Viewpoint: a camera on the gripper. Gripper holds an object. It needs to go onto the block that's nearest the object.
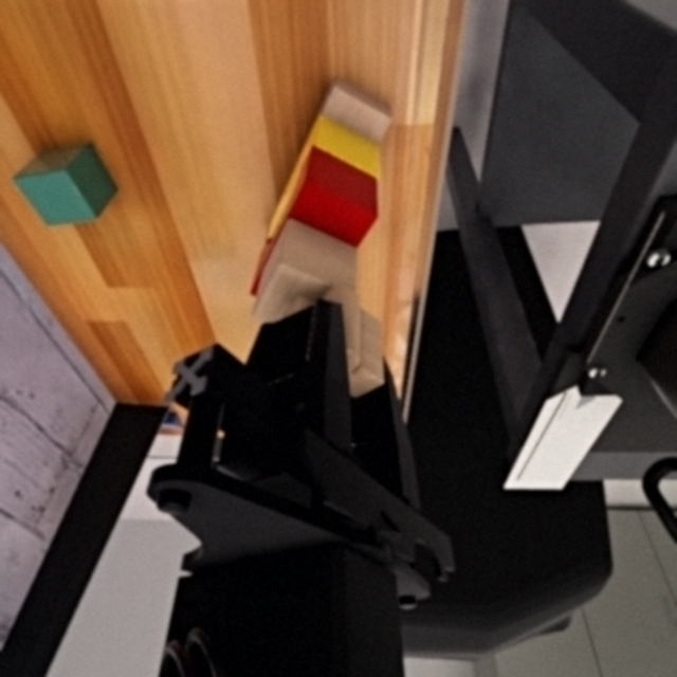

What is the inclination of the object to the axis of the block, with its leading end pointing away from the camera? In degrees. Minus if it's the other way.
-2.4

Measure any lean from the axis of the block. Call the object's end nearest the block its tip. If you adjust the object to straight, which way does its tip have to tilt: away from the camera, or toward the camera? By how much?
Away from the camera, 2.4 degrees

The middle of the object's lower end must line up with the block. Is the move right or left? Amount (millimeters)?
left, 11.0 mm

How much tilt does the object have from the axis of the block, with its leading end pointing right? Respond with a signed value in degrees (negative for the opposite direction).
-0.6

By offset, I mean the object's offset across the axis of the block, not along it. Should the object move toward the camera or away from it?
away

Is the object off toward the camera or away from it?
toward

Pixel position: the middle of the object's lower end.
(333, 316)

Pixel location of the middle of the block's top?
(302, 309)

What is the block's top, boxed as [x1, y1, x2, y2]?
[250, 265, 357, 345]

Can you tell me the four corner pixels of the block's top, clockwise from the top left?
(278, 265), (357, 297), (322, 345), (250, 320)

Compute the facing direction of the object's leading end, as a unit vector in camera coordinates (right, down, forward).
[0.04, -0.77, 0.64]

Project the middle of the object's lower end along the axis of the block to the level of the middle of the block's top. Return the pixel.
(333, 309)
